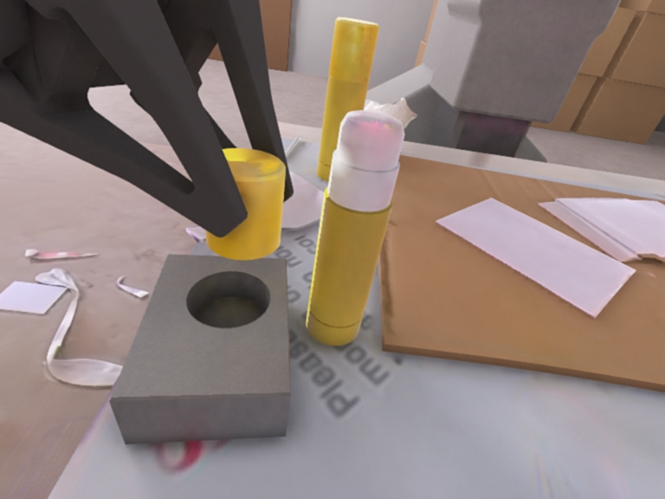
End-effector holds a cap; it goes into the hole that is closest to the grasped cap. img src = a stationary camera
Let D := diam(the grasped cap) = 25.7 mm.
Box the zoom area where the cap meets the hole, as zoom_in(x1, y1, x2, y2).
zoom_in(90, 120, 350, 380)
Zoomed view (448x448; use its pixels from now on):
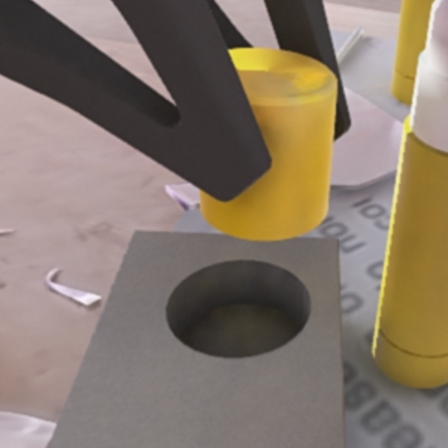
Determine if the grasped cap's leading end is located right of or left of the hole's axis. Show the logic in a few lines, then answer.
Lower end at (265, 204), hole at (240, 304)
Gap along the axis ≈ 25.1 mm
Pushed straight in, it lands at (265, 293)
Its miss has a component of 24.4 px right
Scale that way ≈ 4.54 px/mm
Offset = 24.4 / 4.54 = 5.4 mm
Answer: right
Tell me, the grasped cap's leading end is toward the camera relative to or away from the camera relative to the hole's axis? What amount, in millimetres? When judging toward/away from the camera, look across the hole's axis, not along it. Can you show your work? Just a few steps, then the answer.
Lower end at (265, 204), hole at (240, 304)
Gap along the axis ≈ 25.1 mm
Pushed straight in, it lands at (265, 293)
Its miss has a component of 10.4 px away from the camera
Scale that way ≈ 3.03 px/mm
Offset = 10.4 / 3.03 = 3.4 mm
Answer: 3.4 mm away
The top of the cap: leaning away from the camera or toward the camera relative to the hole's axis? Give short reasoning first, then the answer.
If it were straight, the cap would be seen about 55° from end-on
It's seen about 57° from end-on
Its top leans 57 - 55 = 2° away from the camera, so its lower end points toward the camera
Answer: away
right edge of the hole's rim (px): (311, 301)
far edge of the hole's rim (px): (241, 259)
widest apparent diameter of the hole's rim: 146 px
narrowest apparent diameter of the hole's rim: 97 px
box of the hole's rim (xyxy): [165, 259, 311, 358]
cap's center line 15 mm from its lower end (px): (266, 139)
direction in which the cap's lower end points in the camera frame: [-0.15, 0.82, 0.55]
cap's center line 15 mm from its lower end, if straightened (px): (265, 140)
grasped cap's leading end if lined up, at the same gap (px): (238, 213)
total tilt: 2 degrees
